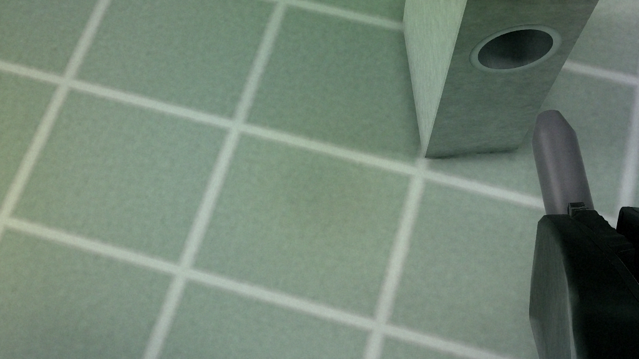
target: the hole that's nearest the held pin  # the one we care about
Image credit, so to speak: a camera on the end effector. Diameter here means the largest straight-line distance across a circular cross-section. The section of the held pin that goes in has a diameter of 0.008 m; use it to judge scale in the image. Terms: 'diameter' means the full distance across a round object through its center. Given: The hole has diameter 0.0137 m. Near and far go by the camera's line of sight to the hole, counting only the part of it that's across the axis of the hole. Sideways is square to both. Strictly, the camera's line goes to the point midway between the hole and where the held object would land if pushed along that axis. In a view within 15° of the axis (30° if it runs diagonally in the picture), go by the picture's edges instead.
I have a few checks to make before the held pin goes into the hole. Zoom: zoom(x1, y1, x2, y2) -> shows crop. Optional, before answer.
zoom(339, 0, 639, 300)
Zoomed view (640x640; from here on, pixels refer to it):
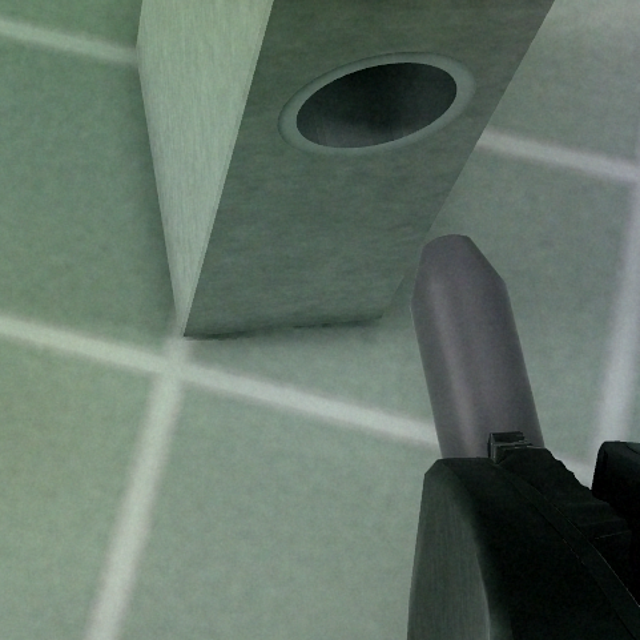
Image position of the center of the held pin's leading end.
[445, 243]
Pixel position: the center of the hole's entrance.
[375, 107]
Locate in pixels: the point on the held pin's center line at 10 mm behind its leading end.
[470, 351]
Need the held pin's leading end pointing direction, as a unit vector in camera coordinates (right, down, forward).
[-0.09, -0.93, 0.36]
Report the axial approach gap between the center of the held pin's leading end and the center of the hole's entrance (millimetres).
12.6
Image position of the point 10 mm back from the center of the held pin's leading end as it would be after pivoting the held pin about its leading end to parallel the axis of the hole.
[470, 350]
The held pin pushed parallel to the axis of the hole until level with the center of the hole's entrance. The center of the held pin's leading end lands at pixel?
[416, 116]
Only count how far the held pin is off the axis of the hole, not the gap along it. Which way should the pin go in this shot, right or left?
It should go left.
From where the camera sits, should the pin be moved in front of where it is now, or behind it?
in front
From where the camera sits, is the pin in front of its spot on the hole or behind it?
behind
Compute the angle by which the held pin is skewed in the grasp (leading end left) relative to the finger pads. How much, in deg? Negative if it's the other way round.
1
